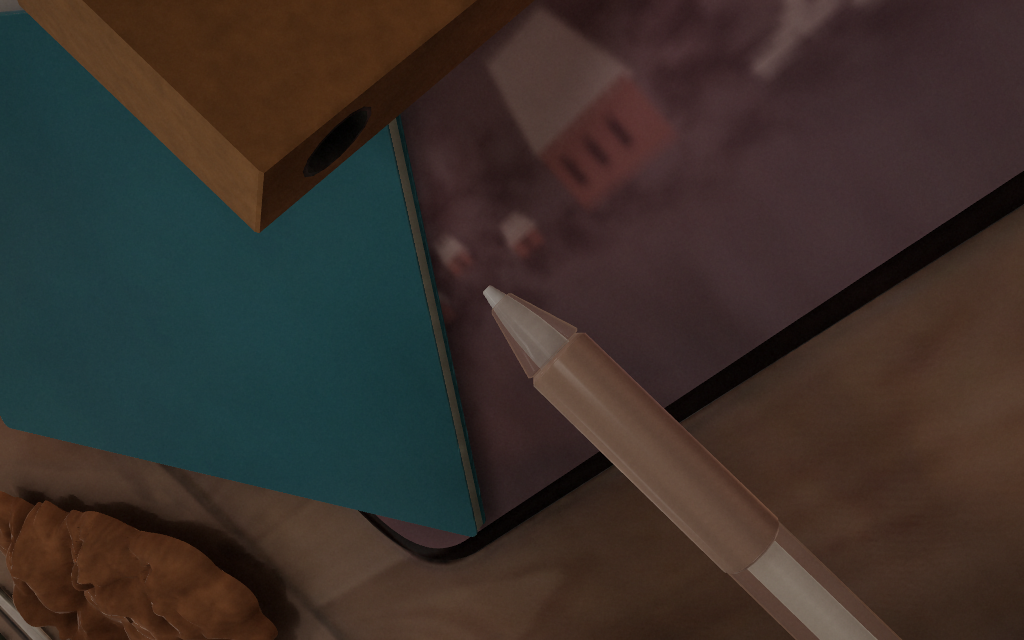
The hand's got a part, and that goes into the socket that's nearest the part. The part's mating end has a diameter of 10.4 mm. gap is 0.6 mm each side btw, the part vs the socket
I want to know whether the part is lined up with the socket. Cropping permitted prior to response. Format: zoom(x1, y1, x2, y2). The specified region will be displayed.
zoom(220, 70, 670, 520)
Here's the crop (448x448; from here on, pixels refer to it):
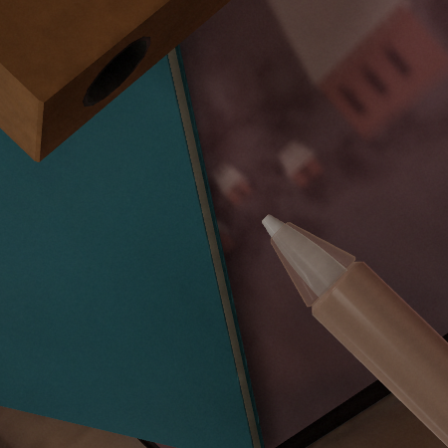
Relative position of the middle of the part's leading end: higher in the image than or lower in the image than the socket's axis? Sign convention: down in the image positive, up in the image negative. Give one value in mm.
0.3
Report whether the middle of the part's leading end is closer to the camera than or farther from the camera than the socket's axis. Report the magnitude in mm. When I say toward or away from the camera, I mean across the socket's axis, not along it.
Farther, 2.9 mm
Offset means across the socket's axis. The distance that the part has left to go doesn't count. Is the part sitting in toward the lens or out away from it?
out
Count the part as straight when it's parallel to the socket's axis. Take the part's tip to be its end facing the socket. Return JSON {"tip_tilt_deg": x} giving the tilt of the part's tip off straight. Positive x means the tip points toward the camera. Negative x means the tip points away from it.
{"tip_tilt_deg": -6}
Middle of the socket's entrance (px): (117, 71)
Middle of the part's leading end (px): (265, 217)
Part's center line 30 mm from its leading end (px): (419, 367)
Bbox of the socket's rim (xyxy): [86, 40, 146, 102]
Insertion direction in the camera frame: [-0.72, -0.70, -0.03]
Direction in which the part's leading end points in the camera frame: [-0.72, -0.69, 0.08]
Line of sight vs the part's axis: 83°
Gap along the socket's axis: 28.5 mm
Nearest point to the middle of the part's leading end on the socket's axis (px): (266, 216)
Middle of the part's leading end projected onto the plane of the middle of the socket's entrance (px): (119, 76)
